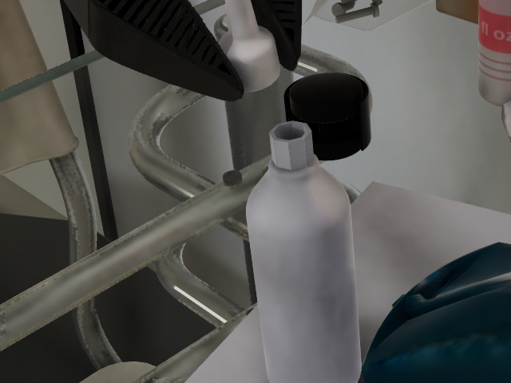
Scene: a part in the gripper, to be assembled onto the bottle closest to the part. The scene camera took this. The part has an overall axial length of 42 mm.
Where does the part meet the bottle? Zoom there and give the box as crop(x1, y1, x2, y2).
crop(180, 0, 400, 220)
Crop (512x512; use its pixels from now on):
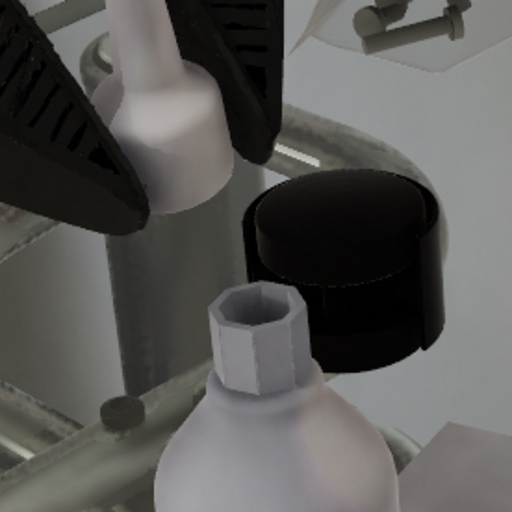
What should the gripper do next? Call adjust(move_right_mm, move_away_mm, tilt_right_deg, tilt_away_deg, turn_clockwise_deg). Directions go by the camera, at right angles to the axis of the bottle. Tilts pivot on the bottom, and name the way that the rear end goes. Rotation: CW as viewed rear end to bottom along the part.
adjust(10.8, 2.9, 3, 10, 0)
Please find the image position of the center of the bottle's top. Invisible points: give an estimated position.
(256, 305)
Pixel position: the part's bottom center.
(168, 175)
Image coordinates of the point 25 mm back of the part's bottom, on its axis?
(140, 31)
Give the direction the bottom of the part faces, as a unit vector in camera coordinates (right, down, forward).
[0.15, 0.72, 0.68]
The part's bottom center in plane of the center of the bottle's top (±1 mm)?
no
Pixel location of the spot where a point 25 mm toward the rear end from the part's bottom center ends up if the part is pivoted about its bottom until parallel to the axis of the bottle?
(149, 14)
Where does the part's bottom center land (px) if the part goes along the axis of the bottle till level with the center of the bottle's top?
(186, 323)
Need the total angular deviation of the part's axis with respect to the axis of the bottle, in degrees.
10°
